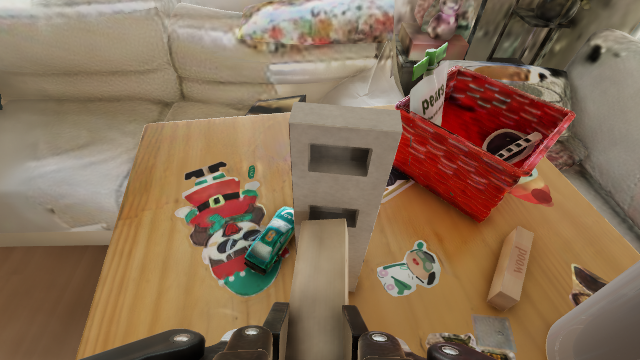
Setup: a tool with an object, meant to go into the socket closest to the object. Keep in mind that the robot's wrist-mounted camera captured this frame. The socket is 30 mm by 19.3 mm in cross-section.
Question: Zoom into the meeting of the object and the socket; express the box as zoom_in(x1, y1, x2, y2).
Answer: zoom_in(150, 100, 410, 360)
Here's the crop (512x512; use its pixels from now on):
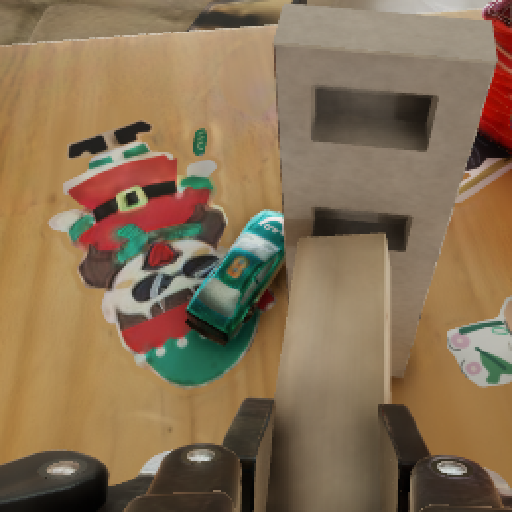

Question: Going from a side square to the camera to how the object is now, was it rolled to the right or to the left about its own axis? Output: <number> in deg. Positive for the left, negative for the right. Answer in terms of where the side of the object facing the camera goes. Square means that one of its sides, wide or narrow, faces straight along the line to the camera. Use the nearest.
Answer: +11

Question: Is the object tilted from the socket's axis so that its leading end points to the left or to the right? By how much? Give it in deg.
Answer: 1° left

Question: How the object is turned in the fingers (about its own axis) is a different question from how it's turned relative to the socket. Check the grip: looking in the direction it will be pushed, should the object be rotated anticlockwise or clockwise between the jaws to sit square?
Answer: It should be rotated clockwise between the jaws.

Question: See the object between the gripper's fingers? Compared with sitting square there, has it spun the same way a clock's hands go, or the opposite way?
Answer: It has spun the opposite way to a clock's hands, by 11°.

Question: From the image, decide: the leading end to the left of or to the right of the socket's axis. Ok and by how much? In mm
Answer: 3.7 mm left

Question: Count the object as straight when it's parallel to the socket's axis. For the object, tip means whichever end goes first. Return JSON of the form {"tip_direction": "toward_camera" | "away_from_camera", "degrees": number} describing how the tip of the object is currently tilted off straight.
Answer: {"tip_direction": "away_from_camera", "degrees": 9}

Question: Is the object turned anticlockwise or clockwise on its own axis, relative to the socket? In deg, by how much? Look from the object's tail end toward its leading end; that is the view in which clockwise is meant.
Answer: 11° anticlockwise

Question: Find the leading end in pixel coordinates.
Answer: [345, 251]

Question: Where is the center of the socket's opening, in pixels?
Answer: [359, 229]

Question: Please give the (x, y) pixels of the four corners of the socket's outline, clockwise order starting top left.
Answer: [310, 205], [413, 215], [405, 252], [310, 242]

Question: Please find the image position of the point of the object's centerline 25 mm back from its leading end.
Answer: [339, 323]

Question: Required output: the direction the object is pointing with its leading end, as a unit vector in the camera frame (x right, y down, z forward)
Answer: [0.07, -0.63, 0.77]

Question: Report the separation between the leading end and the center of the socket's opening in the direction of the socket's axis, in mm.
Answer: 8.4
